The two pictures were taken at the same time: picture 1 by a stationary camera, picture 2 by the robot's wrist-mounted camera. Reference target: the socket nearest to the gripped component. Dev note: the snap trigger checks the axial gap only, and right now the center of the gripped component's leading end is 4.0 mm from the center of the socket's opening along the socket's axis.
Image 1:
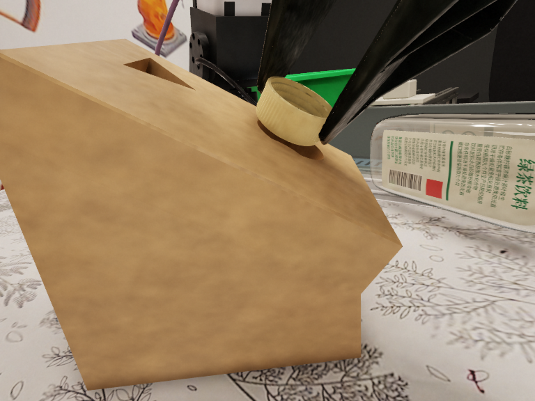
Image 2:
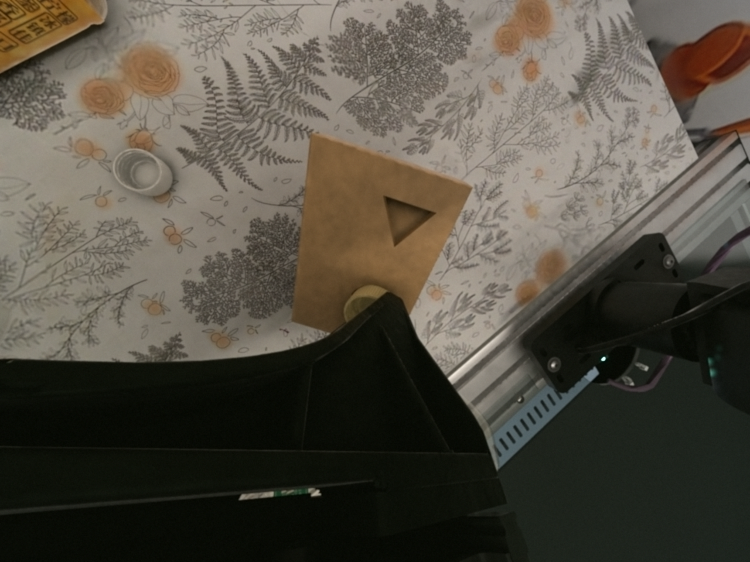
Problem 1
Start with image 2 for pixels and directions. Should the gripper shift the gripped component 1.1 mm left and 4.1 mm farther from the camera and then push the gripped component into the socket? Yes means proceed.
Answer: No. Swing the gripped component's rear end 9.7 degrees right and 2.5 degrees farther from the camera, pivoting on its leading end. Then make that move, and guide it straight in.
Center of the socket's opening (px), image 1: [291, 138]
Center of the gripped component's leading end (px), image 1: [286, 125]
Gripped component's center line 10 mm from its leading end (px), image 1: [298, 104]
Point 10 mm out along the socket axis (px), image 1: [302, 117]
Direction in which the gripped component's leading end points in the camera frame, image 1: [-0.42, 0.70, 0.58]
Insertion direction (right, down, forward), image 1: [-0.45, 0.78, 0.43]
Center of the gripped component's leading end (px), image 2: [374, 305]
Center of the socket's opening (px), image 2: [373, 305]
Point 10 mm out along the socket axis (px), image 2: [370, 315]
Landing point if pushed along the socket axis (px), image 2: [375, 301]
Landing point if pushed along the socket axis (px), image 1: [282, 133]
